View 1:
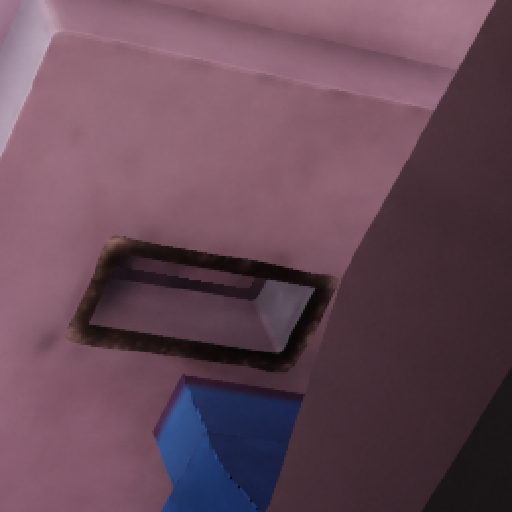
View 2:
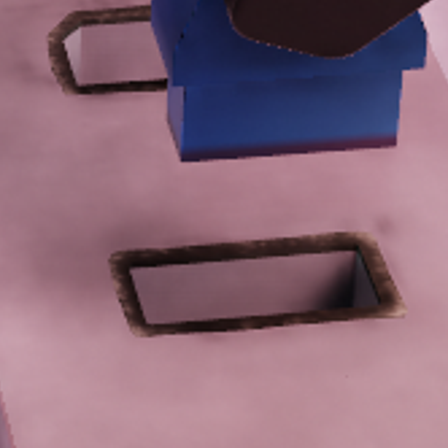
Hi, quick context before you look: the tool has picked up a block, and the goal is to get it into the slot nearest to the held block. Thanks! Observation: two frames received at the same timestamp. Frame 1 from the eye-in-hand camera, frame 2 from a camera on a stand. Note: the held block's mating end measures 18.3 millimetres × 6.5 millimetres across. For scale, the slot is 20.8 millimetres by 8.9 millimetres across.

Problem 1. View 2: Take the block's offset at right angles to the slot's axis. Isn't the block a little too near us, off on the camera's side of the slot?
Yes
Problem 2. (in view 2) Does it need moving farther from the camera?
Yes.
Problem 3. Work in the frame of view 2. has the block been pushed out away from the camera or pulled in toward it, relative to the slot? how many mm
pulled in toward the camera, 1.6 mm
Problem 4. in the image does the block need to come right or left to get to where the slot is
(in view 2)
left
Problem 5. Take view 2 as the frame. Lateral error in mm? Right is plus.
1.4 mm
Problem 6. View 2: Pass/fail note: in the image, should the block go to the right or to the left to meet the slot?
To the left
